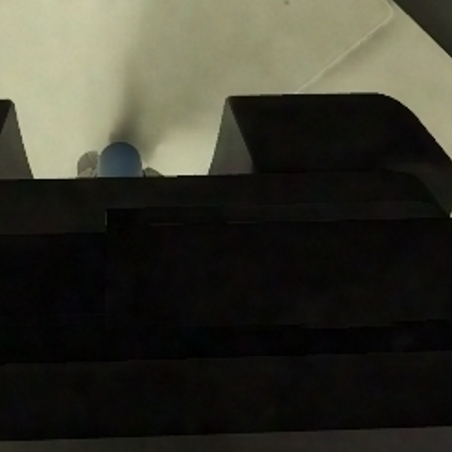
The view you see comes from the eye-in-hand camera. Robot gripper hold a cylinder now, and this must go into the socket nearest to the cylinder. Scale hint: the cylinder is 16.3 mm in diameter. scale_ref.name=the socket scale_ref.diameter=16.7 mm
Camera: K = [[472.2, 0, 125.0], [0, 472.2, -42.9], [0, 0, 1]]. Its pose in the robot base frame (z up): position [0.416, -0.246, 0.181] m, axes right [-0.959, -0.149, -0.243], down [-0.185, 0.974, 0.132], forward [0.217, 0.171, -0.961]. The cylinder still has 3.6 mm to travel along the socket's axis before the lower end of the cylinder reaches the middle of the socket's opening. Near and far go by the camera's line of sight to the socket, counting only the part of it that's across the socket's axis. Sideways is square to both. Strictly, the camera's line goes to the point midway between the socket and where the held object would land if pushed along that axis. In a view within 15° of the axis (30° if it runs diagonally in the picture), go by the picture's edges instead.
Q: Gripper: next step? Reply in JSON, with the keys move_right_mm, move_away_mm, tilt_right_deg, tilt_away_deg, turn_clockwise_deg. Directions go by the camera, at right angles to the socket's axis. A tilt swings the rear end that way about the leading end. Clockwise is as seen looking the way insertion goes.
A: {"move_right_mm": -6.0, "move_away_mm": 10.4, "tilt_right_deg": -11, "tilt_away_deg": 13, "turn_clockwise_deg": 0}
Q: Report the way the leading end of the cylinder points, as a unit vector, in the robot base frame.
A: [0.24, 0.17, -0.96]
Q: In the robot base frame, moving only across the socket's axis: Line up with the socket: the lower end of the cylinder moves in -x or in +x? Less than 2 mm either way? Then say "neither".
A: +x
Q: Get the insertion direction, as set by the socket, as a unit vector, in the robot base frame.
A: [0.00, 0.00, -1.00]
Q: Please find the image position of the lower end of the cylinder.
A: (119, 163)
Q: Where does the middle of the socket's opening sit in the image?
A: (97, 171)
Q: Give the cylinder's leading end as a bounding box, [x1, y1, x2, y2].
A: [97, 141, 141, 185]
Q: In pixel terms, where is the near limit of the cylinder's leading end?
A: (128, 143)
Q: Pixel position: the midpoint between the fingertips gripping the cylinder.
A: (118, 179)
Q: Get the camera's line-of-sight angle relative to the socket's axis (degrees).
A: 36°
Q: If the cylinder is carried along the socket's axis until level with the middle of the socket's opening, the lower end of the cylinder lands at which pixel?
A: (122, 158)
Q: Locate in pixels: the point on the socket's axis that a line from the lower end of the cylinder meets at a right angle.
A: (94, 176)
